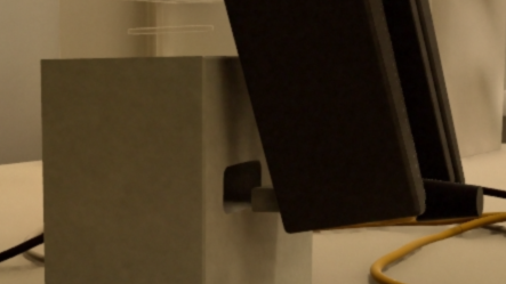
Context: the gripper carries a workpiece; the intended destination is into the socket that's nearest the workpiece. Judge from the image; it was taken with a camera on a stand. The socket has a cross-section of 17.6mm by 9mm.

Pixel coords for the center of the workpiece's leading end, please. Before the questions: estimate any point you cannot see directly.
(264, 197)

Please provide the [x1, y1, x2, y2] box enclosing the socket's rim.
[223, 158, 261, 216]

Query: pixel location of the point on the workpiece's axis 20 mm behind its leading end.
(367, 199)

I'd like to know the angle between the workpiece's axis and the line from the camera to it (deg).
65.7

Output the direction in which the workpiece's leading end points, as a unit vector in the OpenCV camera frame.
[-0.81, -0.01, 0.59]

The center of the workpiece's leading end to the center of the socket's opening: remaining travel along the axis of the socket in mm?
2.2 mm

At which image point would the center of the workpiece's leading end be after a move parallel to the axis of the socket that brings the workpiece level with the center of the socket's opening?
(253, 196)

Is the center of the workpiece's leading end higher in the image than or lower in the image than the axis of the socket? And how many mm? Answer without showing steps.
1.9 mm lower

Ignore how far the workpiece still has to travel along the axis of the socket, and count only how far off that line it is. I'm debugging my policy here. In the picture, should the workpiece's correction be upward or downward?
Upward

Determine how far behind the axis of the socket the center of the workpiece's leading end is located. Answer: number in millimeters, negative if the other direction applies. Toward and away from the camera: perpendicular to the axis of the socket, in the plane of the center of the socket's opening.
5.6

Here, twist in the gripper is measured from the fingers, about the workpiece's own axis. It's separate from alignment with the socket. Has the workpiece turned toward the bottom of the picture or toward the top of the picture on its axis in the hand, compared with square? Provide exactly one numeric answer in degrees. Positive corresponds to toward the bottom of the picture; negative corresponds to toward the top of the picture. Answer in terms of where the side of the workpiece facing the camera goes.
-5.5

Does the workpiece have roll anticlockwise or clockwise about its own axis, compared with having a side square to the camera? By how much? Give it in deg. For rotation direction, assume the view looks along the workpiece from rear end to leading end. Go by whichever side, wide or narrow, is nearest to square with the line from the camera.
5.6 deg anticlockwise

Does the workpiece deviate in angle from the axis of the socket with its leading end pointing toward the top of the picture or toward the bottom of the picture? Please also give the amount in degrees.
2.7 deg down

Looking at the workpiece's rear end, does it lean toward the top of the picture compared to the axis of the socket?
Yes

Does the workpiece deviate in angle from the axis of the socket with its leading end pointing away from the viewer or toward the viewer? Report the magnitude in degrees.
2.2 deg away

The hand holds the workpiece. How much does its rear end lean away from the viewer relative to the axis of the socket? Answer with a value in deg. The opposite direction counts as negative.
-2.2

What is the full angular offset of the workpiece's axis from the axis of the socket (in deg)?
3.4
